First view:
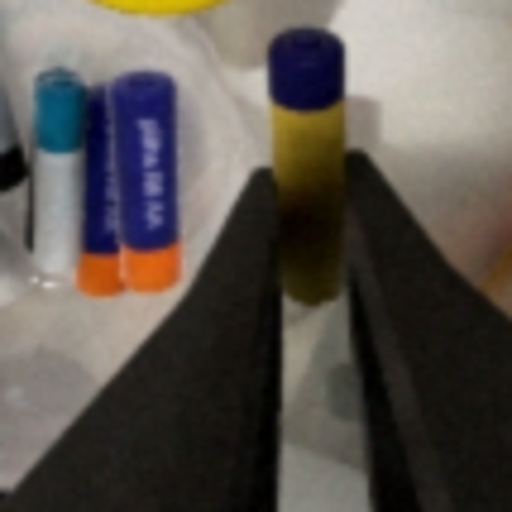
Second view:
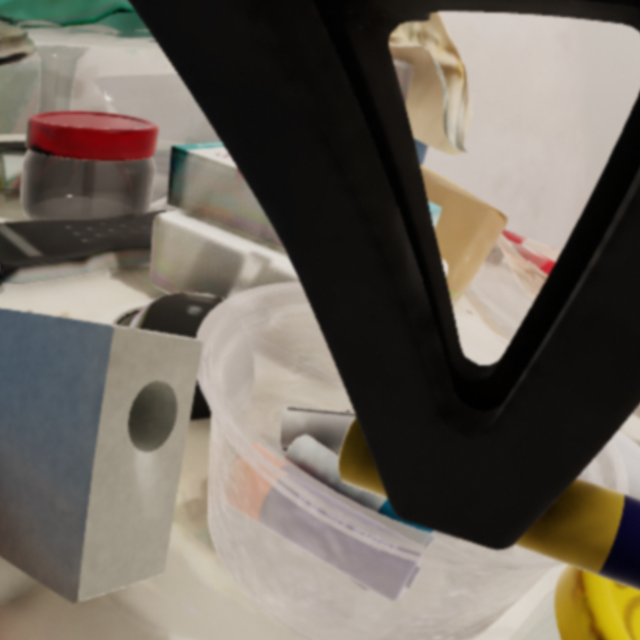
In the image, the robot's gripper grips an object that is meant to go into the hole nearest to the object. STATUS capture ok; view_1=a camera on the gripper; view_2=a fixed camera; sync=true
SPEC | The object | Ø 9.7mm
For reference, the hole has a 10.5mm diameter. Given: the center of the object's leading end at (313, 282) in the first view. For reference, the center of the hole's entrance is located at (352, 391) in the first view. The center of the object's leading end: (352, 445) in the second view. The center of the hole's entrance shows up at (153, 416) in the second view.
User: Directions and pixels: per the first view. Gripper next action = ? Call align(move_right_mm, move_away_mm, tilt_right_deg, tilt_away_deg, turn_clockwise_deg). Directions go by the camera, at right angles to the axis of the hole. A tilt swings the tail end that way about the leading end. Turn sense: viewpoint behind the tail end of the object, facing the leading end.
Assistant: align(6.1, 0.5, 0, -4, 0)
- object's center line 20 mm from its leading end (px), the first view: (309, 176)
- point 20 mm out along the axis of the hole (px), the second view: (272, 451)
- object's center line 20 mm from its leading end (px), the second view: (501, 496)
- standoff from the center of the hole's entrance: 28.1 mm
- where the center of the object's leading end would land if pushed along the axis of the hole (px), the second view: (180, 399)
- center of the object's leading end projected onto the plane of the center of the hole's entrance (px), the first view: (315, 393)
